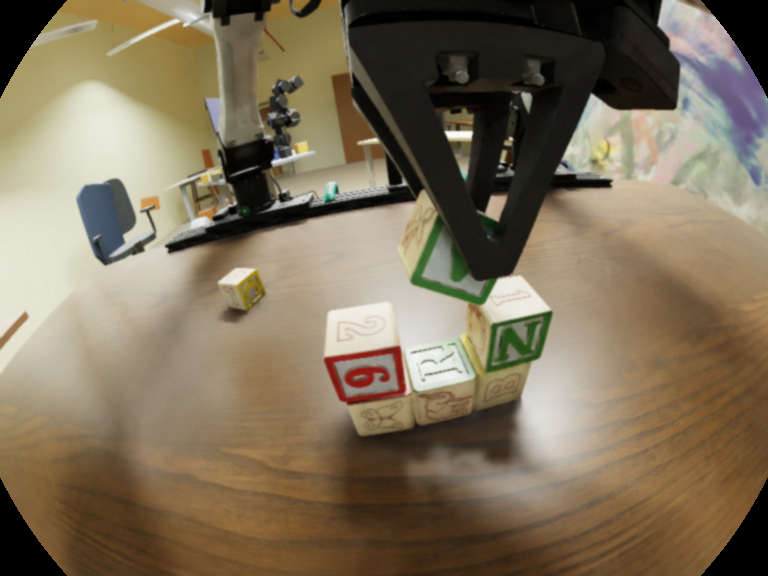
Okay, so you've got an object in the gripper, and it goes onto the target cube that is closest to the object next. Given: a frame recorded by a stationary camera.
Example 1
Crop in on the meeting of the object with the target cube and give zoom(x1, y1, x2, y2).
zoom(280, 160, 550, 430)
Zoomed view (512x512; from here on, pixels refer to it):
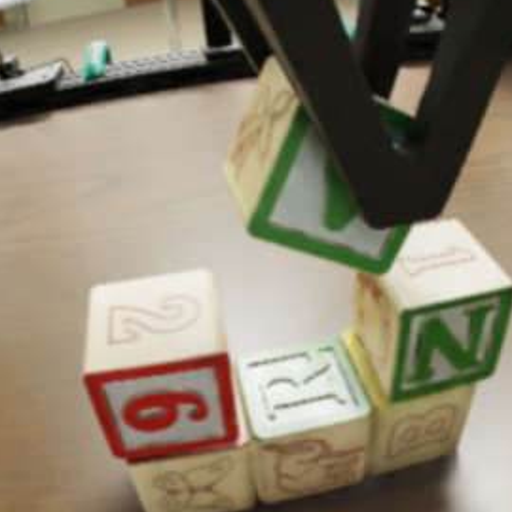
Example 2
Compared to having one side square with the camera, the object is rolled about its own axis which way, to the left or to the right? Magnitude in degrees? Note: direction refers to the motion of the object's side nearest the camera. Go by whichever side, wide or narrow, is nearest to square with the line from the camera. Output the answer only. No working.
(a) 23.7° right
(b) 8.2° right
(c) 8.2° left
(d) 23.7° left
a
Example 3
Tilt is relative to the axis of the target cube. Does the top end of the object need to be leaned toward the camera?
Yes
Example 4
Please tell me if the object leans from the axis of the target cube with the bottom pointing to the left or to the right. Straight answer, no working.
Left
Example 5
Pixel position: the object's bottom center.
(297, 225)
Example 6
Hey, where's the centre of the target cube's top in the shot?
(300, 383)
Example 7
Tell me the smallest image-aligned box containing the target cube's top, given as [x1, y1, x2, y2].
[231, 332, 376, 442]
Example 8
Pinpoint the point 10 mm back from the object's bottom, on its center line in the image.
(317, 181)
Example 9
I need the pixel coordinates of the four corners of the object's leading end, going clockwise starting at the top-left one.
(219, 179), (335, 218), (384, 279), (243, 236)
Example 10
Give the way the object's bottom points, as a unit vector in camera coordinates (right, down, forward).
[-0.35, 0.86, 0.37]
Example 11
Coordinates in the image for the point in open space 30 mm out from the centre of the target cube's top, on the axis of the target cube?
(298, 290)
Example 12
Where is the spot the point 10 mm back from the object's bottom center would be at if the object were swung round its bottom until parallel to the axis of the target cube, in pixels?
(294, 181)
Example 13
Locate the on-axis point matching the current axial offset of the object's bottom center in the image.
(295, 224)
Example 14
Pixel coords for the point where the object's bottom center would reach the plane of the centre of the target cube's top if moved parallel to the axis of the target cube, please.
(301, 384)
